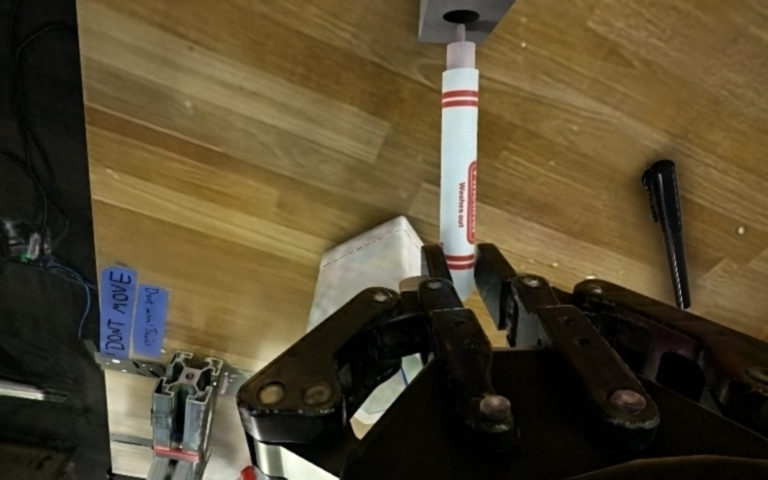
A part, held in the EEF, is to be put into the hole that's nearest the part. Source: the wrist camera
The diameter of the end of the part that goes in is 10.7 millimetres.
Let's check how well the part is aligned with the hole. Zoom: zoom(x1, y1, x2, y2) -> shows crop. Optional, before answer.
zoom(420, 0, 560, 140)
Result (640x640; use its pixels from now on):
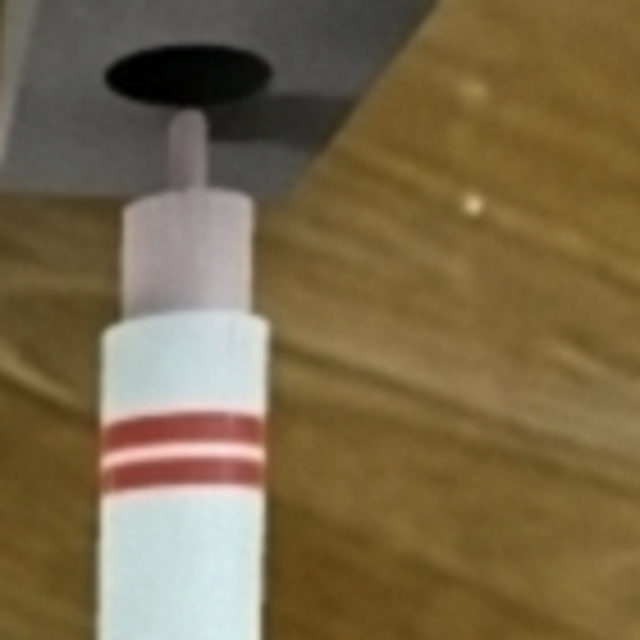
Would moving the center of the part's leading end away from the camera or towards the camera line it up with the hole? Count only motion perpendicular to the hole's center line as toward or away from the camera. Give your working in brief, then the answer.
Leading end at (189, 109), hole at (188, 76)
Gap along the axis ≈ 0.0 mm
Pushed straight in, it lands at (189, 109)
Its miss has a component of 32.3 px away from the camera
Scale that way ≈ 4.44 px/mm
Offset = 32.3 / 4.44 = 7.3 mm
So: Towards
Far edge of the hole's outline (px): (185, 106)
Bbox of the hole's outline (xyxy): [103, 44, 273, 106]
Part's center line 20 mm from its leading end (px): (184, 361)
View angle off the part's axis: 73 degrees
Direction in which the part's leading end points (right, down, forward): [-0.02, -0.98, -0.20]
